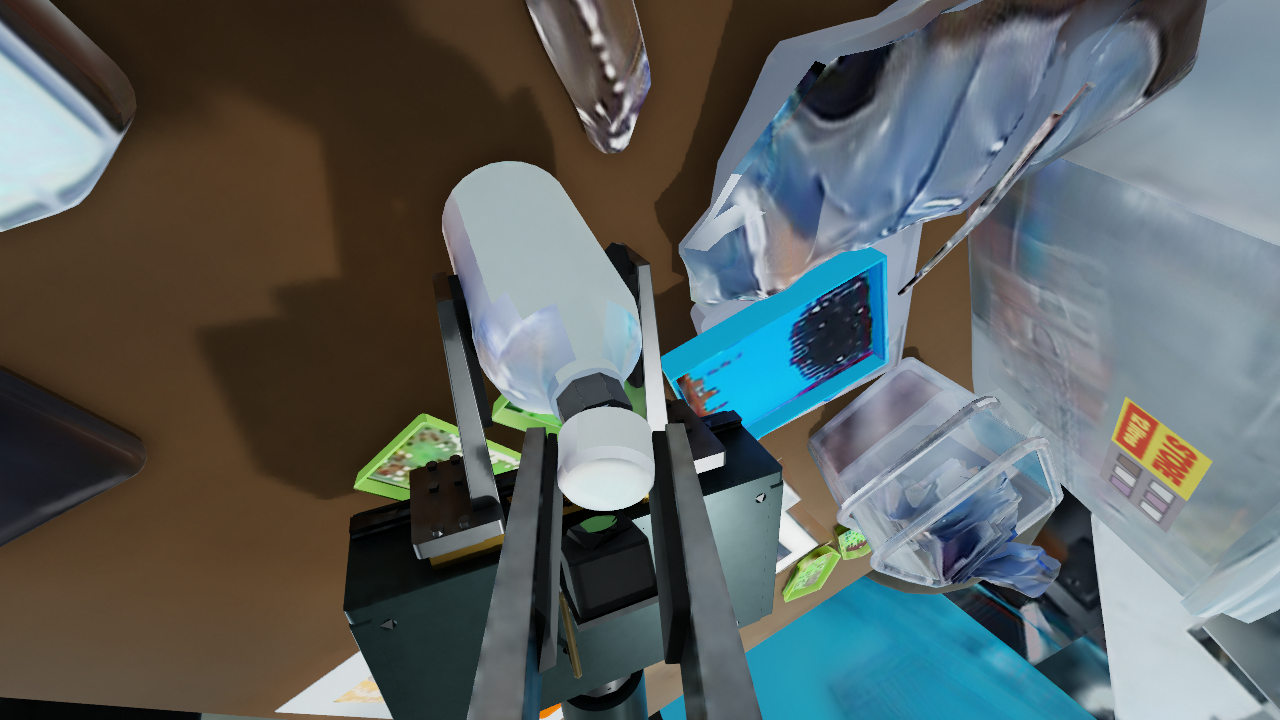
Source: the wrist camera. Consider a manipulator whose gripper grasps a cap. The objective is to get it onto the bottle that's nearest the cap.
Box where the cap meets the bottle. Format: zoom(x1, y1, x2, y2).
zoom(540, 380, 670, 510)
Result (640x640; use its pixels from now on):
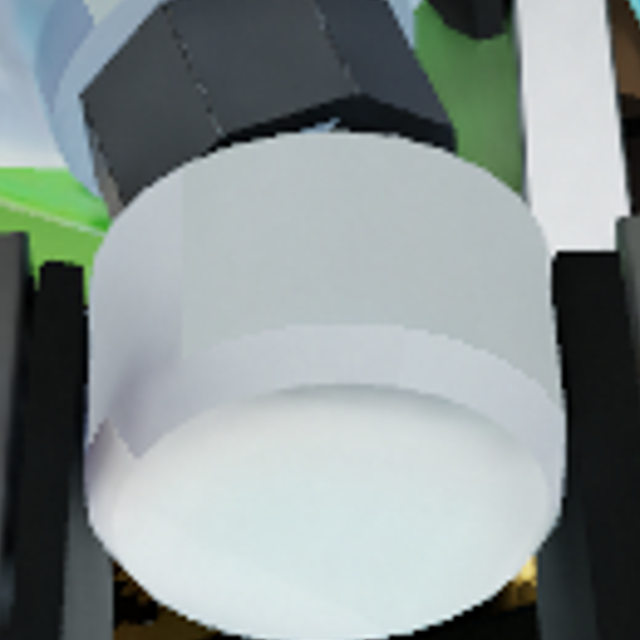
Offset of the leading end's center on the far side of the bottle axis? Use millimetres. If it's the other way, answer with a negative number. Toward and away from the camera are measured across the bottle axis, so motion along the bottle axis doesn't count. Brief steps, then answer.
Leading end at (323, 292), bottle at (302, 223)
Gap along the axis ≈ 3.4 mm
Pushed straight on, it lands at (300, 240)
Its miss has a component of 14.2 px away from the camera
Scale that way ≈ 12.86 px/mm
Offset = 14.2 / 12.86 = 1.1 mm
Answer: 1.1
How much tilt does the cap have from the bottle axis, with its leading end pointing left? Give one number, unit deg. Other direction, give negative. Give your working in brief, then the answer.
Leading end at (323, 292)
10 mm back along its center line: (330, 465)
If it were straight, that would be at (397, 456)
The difference has a component of 64.3 px left
At about 22.55 px/mm, that's 64.3 / 22.55 = 2.9 mm
Its rear end leans asin(2.9 / 10) = 17° that way, so its leading end points right
Answer: -17
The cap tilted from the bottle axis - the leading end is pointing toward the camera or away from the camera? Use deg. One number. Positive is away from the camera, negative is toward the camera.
6
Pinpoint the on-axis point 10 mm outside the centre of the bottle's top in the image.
(373, 382)
